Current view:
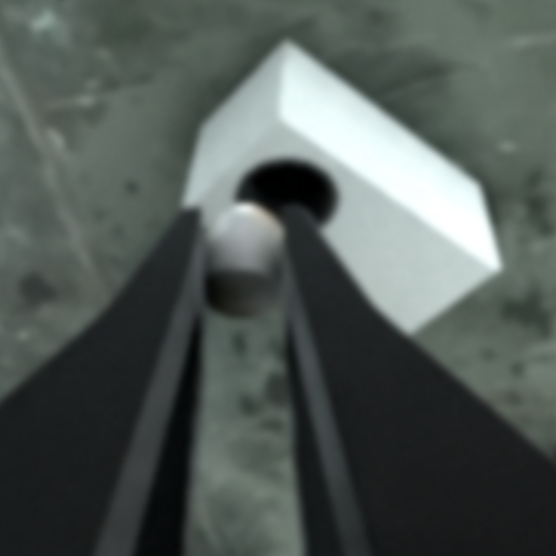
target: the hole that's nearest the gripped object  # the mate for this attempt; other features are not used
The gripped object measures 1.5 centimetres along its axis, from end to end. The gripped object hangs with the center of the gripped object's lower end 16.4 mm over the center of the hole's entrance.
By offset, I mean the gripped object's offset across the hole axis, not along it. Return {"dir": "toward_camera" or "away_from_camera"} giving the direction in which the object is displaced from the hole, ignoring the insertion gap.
{"dir": "toward_camera"}
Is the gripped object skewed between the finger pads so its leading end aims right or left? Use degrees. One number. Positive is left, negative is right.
-5
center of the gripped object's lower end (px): [246, 222]
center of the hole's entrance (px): [286, 199]
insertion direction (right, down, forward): [0.05, -0.52, 0.85]
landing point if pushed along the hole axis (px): [254, 160]
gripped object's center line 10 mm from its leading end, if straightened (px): [240, 267]
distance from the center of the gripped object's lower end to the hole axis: 11 mm
